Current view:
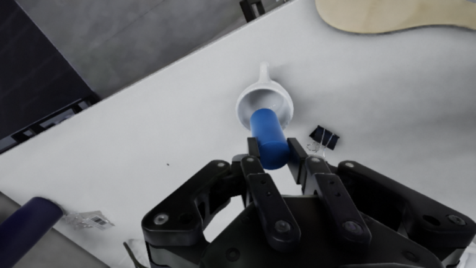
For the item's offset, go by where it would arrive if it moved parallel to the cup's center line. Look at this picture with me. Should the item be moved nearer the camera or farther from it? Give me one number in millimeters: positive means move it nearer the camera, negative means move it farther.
+2.6 mm

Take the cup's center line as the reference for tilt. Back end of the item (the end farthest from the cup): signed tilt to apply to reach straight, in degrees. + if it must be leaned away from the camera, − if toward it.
4.2°

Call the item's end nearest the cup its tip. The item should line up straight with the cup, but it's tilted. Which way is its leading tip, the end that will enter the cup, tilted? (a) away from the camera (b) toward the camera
a

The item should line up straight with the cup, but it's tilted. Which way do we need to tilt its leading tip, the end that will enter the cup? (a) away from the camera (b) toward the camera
b

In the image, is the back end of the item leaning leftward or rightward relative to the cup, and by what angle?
Rightward, 11.1°
